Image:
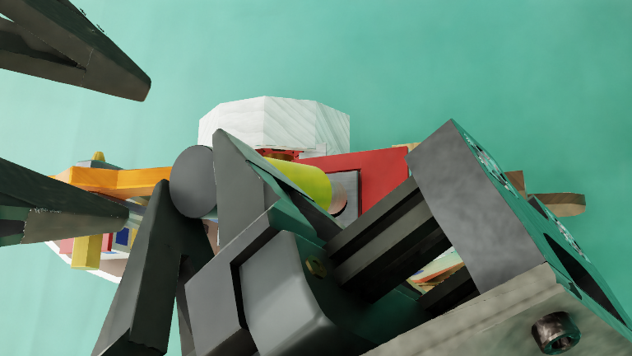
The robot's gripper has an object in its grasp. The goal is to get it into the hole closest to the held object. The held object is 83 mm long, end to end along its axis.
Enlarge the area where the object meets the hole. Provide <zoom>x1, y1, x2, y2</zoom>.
<zoom>270, 150, 390, 270</zoom>
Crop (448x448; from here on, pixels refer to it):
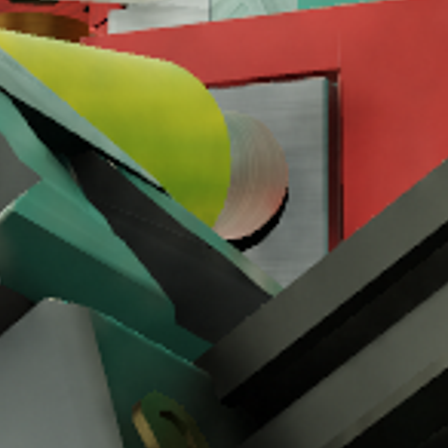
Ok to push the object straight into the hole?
No. Swing the object's tail end 10 degrees to the right and 10 degrees toward the top of the picture, pivoting on its leading end. Shift the object 5.5 mm to the left and 1.1 mm toward the top of the picture. Then push it straight in.
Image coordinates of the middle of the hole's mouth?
[228, 192]
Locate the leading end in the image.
[242, 176]
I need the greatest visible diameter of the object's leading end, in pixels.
115 px
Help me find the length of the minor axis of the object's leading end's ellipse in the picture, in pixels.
99 px
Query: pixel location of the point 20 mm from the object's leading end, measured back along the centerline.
[145, 165]
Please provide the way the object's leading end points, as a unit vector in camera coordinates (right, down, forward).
[0.53, 0.08, 0.85]
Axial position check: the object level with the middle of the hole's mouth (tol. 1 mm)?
No
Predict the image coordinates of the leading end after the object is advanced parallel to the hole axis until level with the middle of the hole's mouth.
[272, 197]
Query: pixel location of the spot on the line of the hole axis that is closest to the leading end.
[196, 172]
